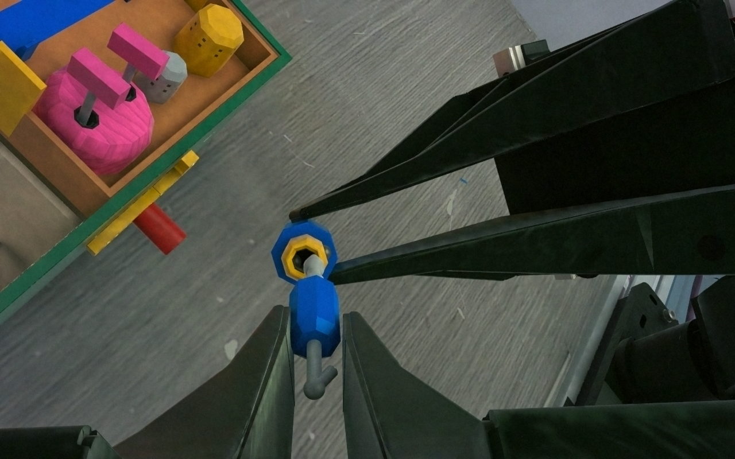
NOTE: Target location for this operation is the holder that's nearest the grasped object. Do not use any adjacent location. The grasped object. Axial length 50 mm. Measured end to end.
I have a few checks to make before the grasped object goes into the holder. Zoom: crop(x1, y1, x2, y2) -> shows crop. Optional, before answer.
crop(230, 200, 380, 350)
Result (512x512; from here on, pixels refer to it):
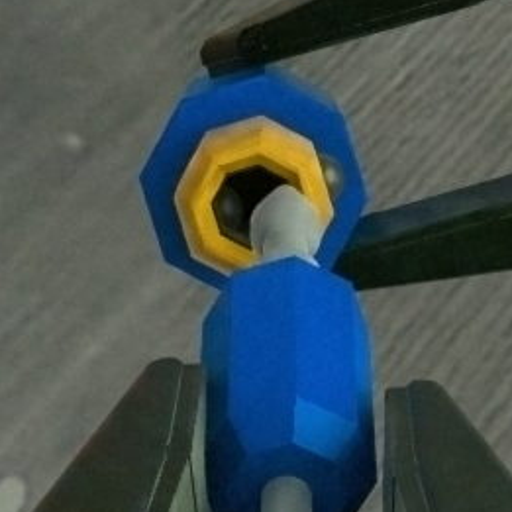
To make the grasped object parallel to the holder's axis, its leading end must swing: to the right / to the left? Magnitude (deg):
0 degrees
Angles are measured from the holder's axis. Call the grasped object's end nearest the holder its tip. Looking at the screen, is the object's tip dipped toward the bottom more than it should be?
No
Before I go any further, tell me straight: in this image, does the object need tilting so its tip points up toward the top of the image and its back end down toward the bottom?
No
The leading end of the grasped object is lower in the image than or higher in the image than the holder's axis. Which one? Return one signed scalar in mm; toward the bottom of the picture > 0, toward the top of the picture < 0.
-3.6
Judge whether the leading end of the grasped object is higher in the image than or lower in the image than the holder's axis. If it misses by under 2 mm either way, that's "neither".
Higher
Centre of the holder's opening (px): (254, 208)
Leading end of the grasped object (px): (285, 195)
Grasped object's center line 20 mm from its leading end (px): (286, 352)
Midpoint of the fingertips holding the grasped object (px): (279, 354)
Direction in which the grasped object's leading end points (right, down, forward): [-0.06, -0.42, 0.91]
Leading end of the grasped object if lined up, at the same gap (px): (247, 251)
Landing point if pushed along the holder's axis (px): (287, 159)
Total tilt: 20 degrees
